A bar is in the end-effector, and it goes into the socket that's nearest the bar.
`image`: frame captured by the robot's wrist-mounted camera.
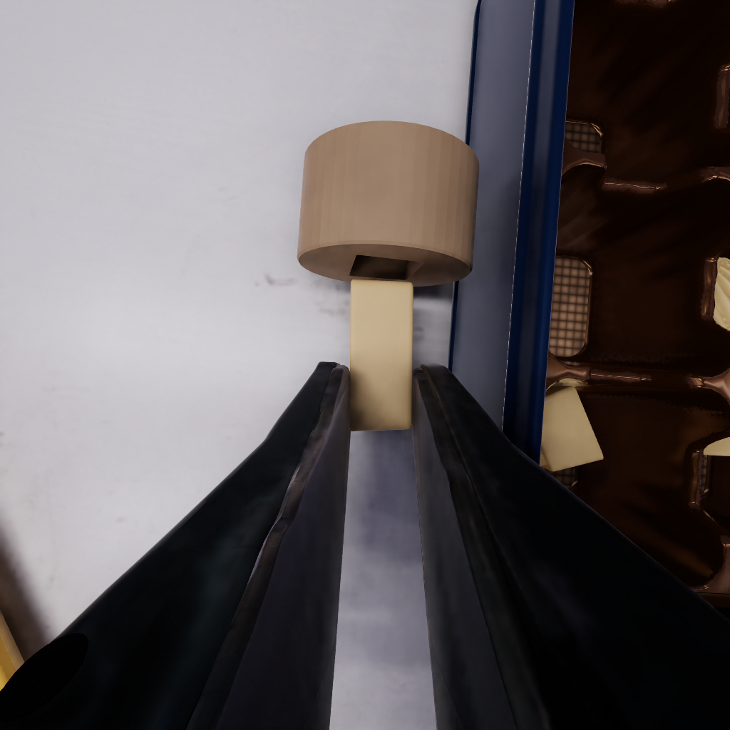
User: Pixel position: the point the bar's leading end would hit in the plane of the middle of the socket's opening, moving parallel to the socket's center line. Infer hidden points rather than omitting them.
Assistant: (383, 273)
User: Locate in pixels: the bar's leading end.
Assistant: (382, 285)
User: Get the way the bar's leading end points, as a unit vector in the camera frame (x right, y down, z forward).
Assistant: [0.00, -1.00, -0.03]
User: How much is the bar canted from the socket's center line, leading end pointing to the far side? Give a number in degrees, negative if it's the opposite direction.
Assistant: -2
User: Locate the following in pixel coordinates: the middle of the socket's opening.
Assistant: (383, 269)
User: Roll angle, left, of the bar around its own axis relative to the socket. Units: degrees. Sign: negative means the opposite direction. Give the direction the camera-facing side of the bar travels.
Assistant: 10
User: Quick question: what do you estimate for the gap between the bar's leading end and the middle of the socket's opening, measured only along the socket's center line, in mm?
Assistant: 3
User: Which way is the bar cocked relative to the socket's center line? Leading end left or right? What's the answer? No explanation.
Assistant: Left
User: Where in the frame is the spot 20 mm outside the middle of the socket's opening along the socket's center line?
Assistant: (377, 351)
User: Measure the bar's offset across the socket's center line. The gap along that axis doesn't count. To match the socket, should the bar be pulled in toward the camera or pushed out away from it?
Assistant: Pulled in
